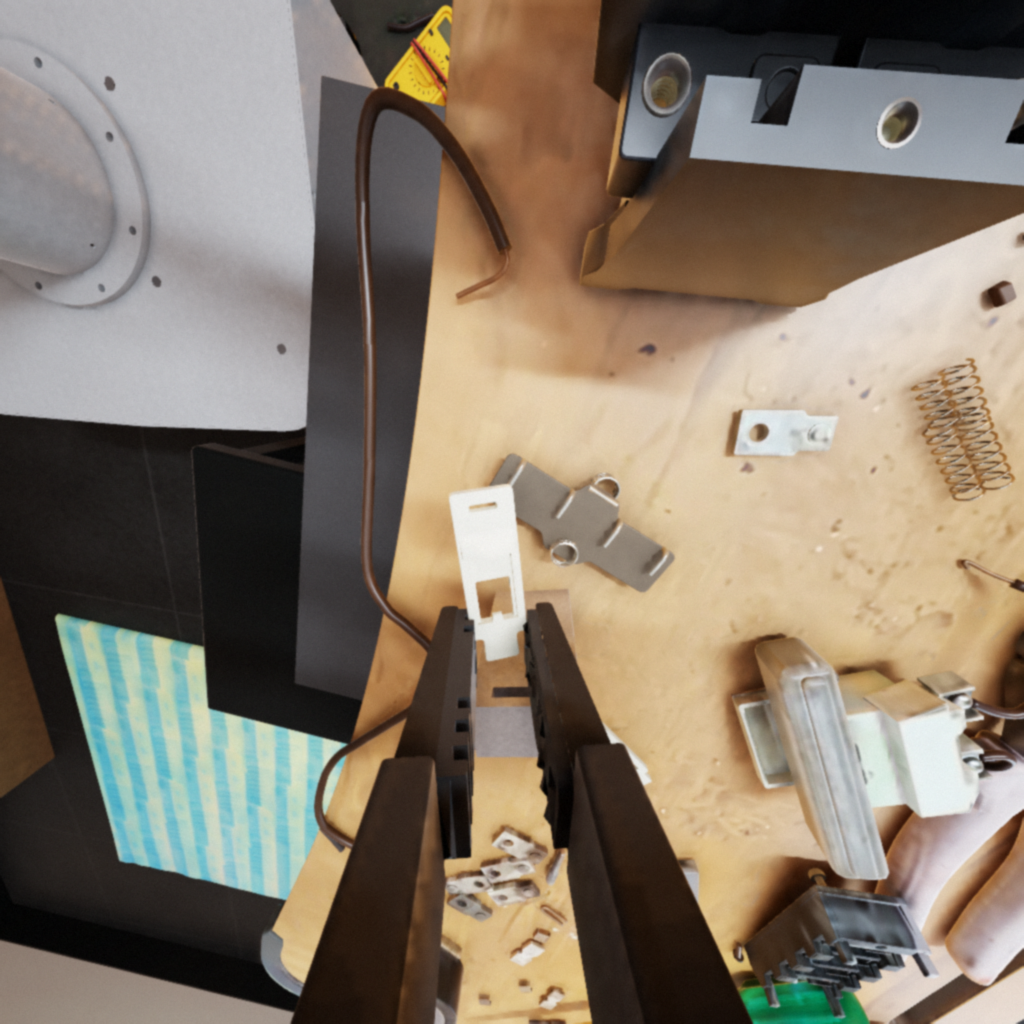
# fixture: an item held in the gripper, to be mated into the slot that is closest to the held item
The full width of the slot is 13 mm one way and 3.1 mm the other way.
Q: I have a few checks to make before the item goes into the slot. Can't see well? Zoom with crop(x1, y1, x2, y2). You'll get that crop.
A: crop(380, 480, 680, 780)
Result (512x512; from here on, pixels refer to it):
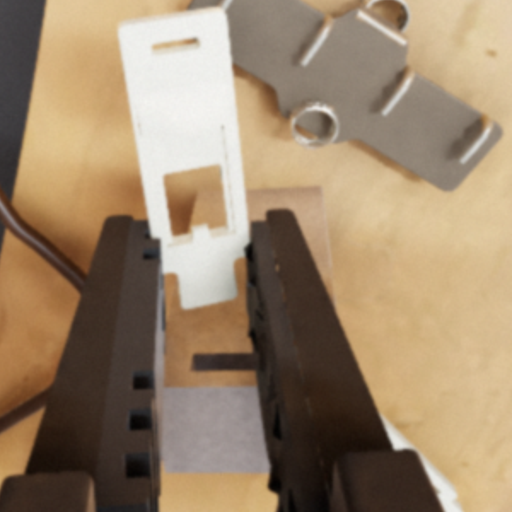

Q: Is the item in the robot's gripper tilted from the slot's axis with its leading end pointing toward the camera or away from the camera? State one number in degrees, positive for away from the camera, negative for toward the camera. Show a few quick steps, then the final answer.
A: If it were straight, the item would be seen about 51° from end-on
It's seen about 50° from end-on
Its tail end leans 51 - 50 = 1° toward the camera, so its leading end points away from the camera
=> 1

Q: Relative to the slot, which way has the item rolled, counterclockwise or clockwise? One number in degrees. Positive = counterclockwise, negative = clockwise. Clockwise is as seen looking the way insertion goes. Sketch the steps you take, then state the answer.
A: Across its leading end, its midline runs from (180, 305) to (237, 292)
Matched to the slot, that would run from (180, 299) to (237, 298)
So it's rolled about 16° counterclockwise
=> 16

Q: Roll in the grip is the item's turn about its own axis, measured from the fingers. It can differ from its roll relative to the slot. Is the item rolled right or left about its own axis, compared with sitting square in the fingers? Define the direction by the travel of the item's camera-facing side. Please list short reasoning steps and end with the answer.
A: Across its leading end, its midline runs from (180, 305) to (237, 292)
Square in the fingers, that would run from (180, 302) to (237, 295)
So it's rolled about 7° right
=> right

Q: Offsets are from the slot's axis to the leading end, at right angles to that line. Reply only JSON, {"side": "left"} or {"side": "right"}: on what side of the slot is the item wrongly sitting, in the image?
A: {"side": "left"}

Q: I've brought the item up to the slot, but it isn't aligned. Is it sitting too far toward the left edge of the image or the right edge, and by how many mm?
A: The left edge, 2.7 mm
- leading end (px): (208, 299)
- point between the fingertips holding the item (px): (200, 266)
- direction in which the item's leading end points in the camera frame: [0.10, 0.94, 0.32]
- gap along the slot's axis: 11.3 mm
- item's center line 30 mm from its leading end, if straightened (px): (180, 89)
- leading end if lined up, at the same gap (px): (228, 295)
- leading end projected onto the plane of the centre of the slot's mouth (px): (218, 365)
